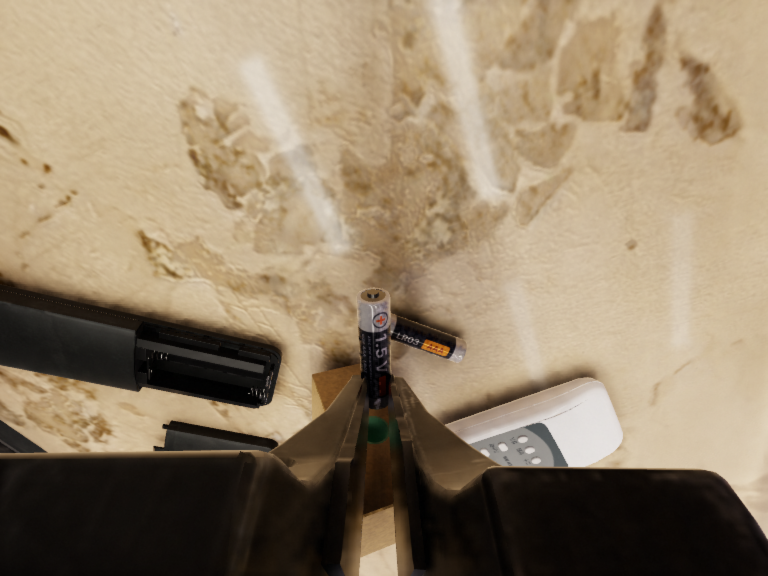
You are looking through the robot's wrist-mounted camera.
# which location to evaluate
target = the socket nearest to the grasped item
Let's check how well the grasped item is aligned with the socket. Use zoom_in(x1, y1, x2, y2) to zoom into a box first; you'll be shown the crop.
zoom_in(290, 300, 460, 470)
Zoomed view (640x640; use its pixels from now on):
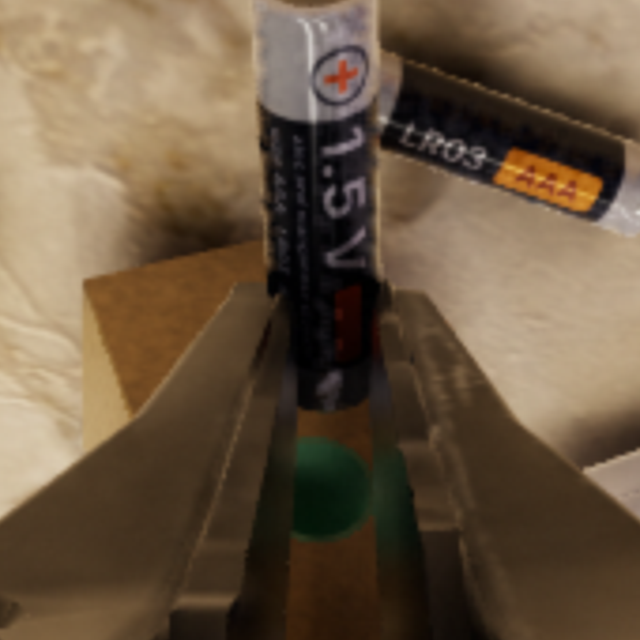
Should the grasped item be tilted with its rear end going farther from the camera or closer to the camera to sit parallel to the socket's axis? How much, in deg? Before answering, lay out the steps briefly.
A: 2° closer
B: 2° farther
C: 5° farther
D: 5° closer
If it were straight, the grasped item would be seen about 40° from end-on
It's seen about 45° from end-on
Its rear end leans 45 - 40 = 5° farther from the camera, so its leading end points closer to the camera
=> D
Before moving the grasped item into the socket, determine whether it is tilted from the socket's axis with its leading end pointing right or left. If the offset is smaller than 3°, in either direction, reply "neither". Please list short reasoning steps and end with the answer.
Leading end at x=327, y=374
30 mm back along its center line: x=317, y=114
If it were straight, that would be at x=358, y=135
The difference has a component of 43.1 px left
At about 11.93 px/mm, that's 43.1 / 11.93 = 3.6 mm
Its rear end leans asin(3.6 / 30) = 7° that way, so its leading end points right
=> right
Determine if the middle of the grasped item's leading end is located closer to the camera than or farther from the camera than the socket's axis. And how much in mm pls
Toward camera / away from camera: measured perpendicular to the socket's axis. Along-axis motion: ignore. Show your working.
Leading end at x=327, y=374, socket at x=315, y=488
Gap along the axis ≈ 16.6 mm
Pushed straight in, it lands at x=313, y=484
Its miss has a component of 3.9 px farther from the camera
Scale that way ≈ 8.5 px/mm
Offset = 3.9 / 8.5 = 0.5 mm
=> 0.5 mm farther
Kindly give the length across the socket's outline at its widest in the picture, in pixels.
109
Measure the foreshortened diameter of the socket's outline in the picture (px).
93
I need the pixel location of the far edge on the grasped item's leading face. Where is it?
x=332, y=335
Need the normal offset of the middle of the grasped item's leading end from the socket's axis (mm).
0.5
